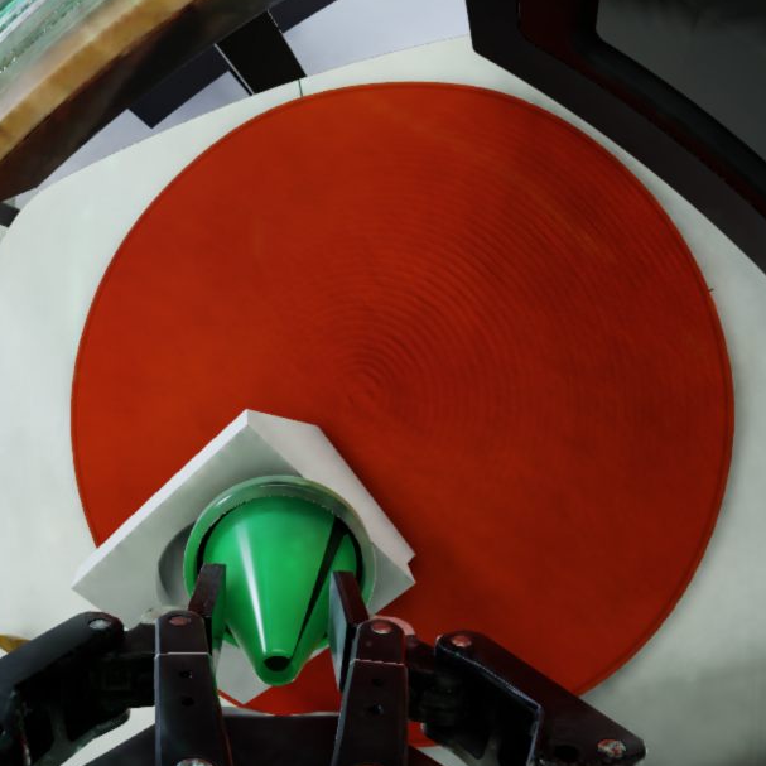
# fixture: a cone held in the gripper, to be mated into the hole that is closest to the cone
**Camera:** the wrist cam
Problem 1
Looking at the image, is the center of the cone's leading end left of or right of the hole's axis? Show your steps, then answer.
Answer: Leading end at (279, 565), hole at (244, 585)
Gap along the axis ≈ 8.7 mm
Pushed straight in, it lands at (278, 552)
Its miss has a component of 36.6 px right
Scale that way ≈ 2.54 px/mm
Offset = 36.6 / 2.54 = 14.4 mm
So: right

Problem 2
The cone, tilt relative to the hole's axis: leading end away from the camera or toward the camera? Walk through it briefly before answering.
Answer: Leading end at (279, 565)
50 mm back along its center line: (277, 633)
If it were straight, that would be at (293, 660)
The difference has a component of 24.8 px toward the camera
At about 2.35 px/mm, that's 24.8 / 2.35 = 10.6 mm
Its tail end leans asin(10.6 / 50) = 12° that way, so its leading end points away from the camera
So: away

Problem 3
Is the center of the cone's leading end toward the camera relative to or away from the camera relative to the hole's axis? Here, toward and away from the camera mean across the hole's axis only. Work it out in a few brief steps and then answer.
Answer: Leading end at (279, 565), hole at (244, 585)
Gap along the axis ≈ 8.7 mm
Pushed straight in, it lands at (278, 552)
Its miss has a component of 30.9 px toward the camera
Scale that way ≈ 2.04 px/mm
Offset = 30.9 / 2.04 = 15.1 mm
So: toward
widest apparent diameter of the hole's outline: 177 px
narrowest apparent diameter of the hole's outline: 139 px
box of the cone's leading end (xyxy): [187, 474, 372, 644]
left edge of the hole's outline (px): (156, 592)
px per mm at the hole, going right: 2.5
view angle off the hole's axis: 38°
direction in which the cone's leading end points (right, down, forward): [-0.01, -0.23, 0.97]
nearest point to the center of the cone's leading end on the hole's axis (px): (245, 599)
